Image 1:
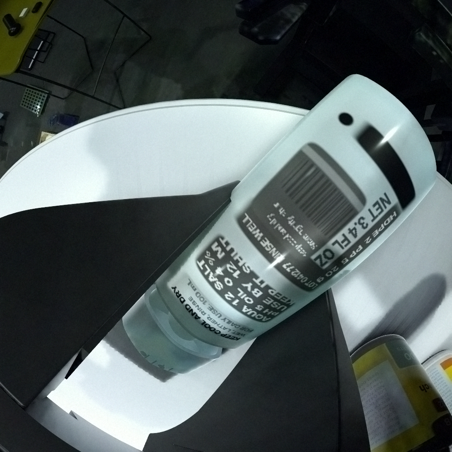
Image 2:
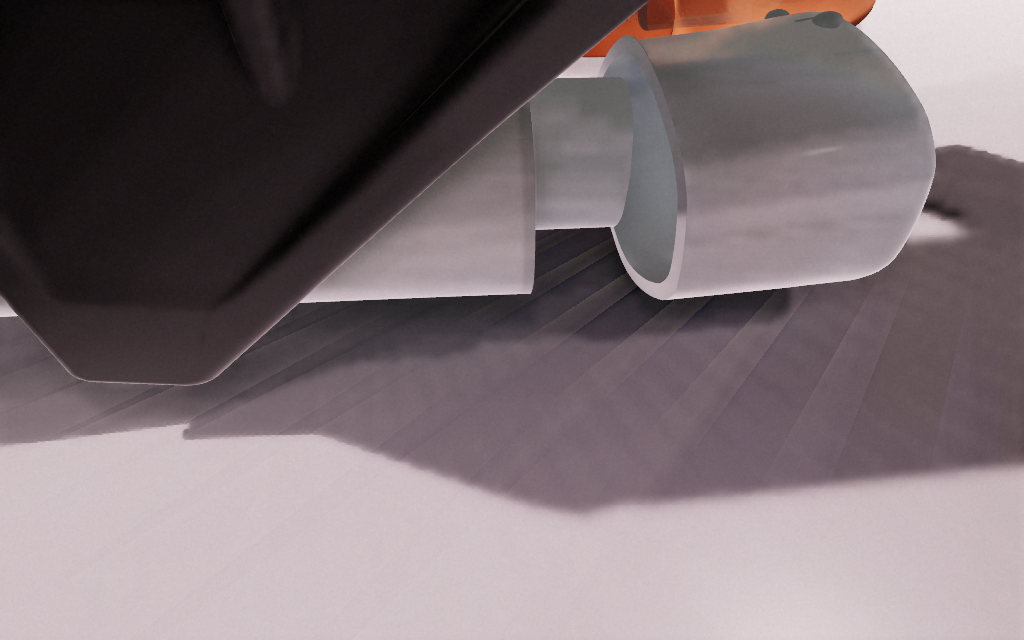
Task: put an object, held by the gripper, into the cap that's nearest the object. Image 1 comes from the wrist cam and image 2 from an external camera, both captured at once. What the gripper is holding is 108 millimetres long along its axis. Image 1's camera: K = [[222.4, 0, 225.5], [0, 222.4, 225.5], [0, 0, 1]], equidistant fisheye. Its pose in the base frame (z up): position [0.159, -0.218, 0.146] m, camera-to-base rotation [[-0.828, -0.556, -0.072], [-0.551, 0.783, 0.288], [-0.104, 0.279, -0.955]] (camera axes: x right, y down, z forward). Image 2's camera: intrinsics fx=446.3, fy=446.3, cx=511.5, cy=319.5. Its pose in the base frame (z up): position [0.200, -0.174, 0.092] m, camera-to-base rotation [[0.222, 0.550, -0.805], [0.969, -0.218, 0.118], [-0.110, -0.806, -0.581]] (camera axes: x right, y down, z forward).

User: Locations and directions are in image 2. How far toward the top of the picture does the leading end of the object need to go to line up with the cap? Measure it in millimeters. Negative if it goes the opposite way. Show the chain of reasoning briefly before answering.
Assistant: Leading end at (613, 155), cap at (627, 167)
Gap along the axis ≈ 2.2 mm
Pushed straight in, it lands at (630, 153)
Its miss has a component of 13.3 px toward the top of the picture
Scale that way ≈ 7.95 px/mm
Offset = 13.3 / 7.95 = 1.7 mm
Answer: -1.7
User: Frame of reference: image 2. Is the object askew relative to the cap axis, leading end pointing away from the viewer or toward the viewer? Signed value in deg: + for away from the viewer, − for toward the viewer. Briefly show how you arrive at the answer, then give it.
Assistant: Leading end at (613, 155)
10 mm back along its center line: (536, 158)
If it were straight, that would be at (536, 165)
The difference has a component of 0.3 px toward the viewer
At about 0.48 px/mm, that's 0.3 / 0.48 = 0.6 mm
Its rear end leans asin(0.6 / 10) = 3° that way, so its leading end points away from the viewer
Answer: 3
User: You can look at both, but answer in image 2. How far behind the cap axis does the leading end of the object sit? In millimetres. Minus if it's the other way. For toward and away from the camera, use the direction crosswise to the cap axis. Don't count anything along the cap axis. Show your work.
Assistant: Image 2: leading end at (613, 155), cap at (627, 167)
Image 1: leading end at (185, 322), cap at (185, 322)
Let g be the gap along the axis, d the offset away from image 2's camera, and s the offset downward in image 2
s ≈ -1.7 mm
In image 2 it looks 1.7 mm out along the axis: 0.97 g + 0.24 d = 1.7
In image 1 it looks -0.4 mm across the axis (down is positive): 0.78 d - 0.63 s = -0.4
Solving: g = 2.2 mm, d = -1.9 mm
Answer: -1.9
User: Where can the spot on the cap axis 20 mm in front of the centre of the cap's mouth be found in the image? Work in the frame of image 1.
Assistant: (215, 300)
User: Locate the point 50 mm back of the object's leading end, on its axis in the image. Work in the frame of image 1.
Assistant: (272, 252)
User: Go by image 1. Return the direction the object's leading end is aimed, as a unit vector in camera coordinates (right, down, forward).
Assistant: [-0.65, 0.66, 0.37]
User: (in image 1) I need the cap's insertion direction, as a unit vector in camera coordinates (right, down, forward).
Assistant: [-0.69, 0.67, 0.27]
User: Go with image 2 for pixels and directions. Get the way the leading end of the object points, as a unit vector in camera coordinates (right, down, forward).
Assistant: [1.00, -0.05, 0.05]
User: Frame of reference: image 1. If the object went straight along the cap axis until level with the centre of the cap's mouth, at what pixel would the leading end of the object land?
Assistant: (182, 324)
